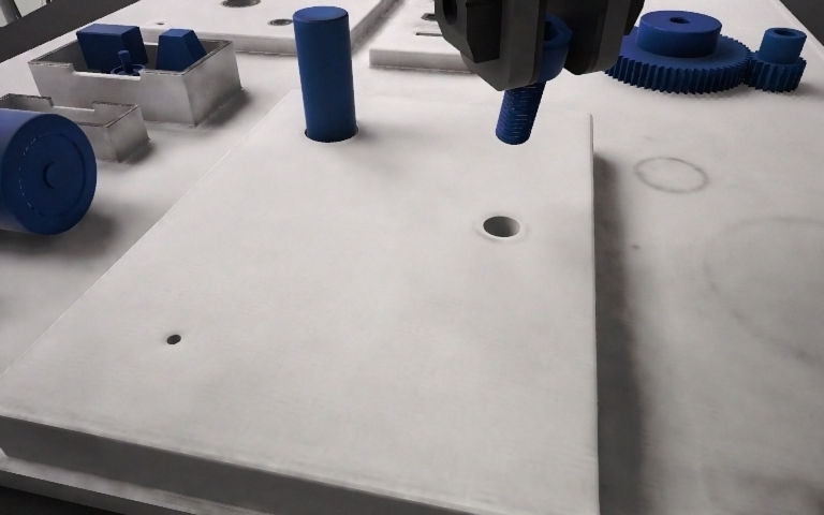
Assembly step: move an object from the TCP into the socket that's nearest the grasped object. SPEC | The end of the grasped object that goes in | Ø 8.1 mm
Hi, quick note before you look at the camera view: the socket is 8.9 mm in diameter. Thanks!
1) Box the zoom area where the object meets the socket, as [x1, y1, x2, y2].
[410, 60, 630, 280]
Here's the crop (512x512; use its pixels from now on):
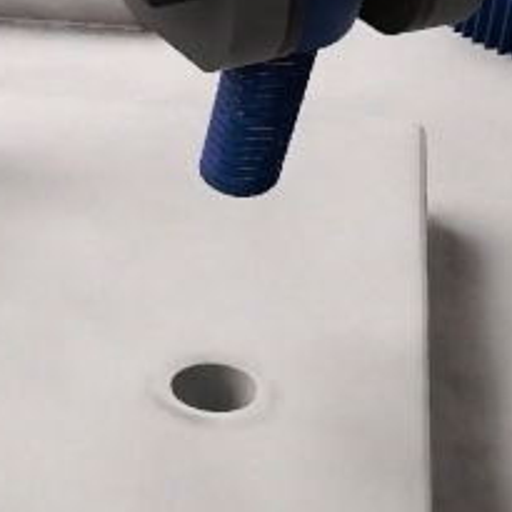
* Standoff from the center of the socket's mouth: 2.0 cm
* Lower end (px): (238, 172)
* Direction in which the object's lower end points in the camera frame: [-0.07, 0.57, 0.82]
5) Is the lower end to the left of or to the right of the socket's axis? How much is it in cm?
0.0 cm
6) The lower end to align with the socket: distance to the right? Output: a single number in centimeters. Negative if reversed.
0.0
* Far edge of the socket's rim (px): (217, 363)
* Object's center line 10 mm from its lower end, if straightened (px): (247, 77)
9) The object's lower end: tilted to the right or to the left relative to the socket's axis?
Left
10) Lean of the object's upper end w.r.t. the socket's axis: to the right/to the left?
Right
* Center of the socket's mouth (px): (214, 386)
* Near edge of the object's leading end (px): (234, 200)
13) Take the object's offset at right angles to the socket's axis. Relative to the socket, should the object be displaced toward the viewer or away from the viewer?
Toward the viewer
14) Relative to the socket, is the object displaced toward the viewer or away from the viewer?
Away from the viewer
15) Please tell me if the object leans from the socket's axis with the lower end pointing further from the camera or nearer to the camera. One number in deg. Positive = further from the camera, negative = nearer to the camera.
17
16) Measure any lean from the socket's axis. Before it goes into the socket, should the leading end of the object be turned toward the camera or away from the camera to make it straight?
toward
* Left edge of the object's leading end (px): (198, 165)
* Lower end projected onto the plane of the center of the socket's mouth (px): (222, 341)
